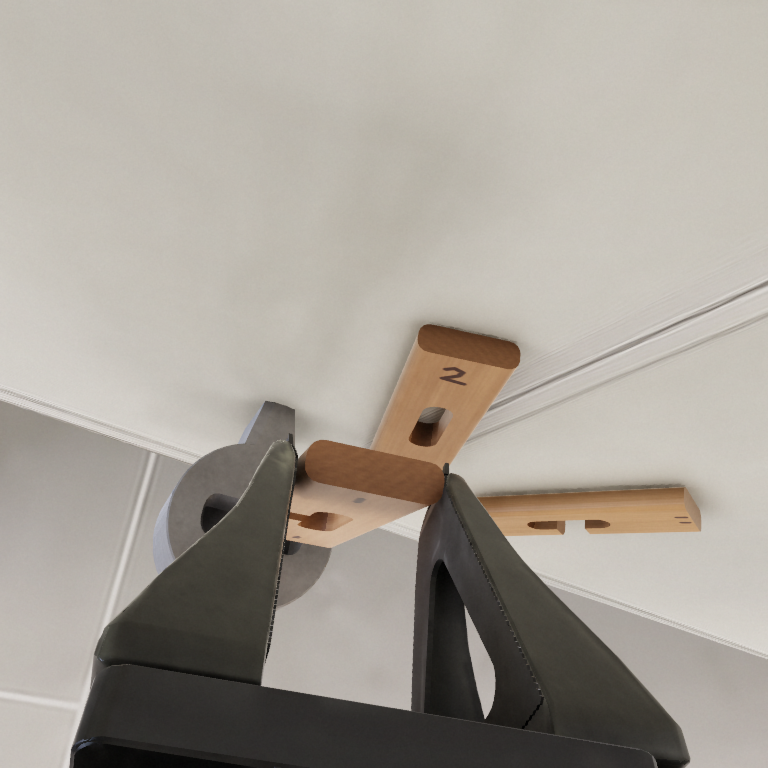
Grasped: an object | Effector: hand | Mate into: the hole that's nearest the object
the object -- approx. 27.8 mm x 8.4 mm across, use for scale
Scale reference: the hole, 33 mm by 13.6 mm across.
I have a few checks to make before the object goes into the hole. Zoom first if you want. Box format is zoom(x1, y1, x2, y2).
zoom(110, 280, 500, 670)
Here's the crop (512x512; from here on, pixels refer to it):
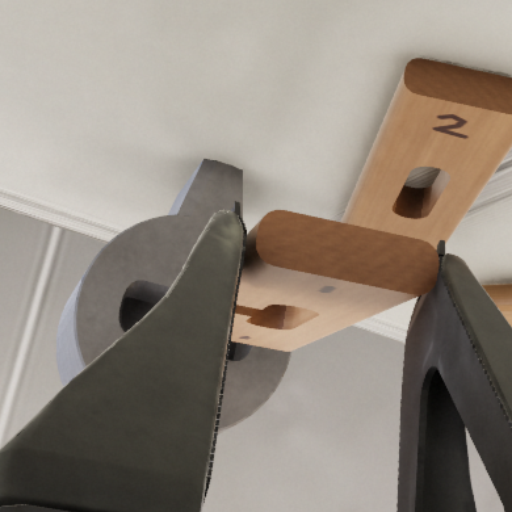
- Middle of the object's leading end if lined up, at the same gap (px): (212, 298)
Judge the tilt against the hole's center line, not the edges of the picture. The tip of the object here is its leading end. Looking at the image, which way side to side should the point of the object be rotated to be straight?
Left
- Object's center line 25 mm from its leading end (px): (263, 309)
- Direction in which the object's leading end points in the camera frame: [-0.27, 0.27, 0.93]
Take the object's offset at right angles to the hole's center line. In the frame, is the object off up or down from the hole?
down
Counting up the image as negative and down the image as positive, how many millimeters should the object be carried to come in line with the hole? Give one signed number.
-5.0 mm
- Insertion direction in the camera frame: [-0.37, 0.37, 0.85]
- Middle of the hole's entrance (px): (188, 320)
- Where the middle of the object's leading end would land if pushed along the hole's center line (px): (216, 344)
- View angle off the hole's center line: 19°
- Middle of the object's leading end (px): (242, 323)
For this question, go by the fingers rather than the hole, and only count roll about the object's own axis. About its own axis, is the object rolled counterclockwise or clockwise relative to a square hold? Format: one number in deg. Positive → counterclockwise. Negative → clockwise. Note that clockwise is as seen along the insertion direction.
0
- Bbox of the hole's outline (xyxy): [119, 280, 255, 360]
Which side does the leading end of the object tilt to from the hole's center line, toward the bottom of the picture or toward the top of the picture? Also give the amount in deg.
Up, 7°
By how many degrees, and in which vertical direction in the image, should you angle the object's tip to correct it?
7° down
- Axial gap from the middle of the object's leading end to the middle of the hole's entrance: 0.0214 m
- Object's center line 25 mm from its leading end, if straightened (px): (277, 295)
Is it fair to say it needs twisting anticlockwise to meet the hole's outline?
No
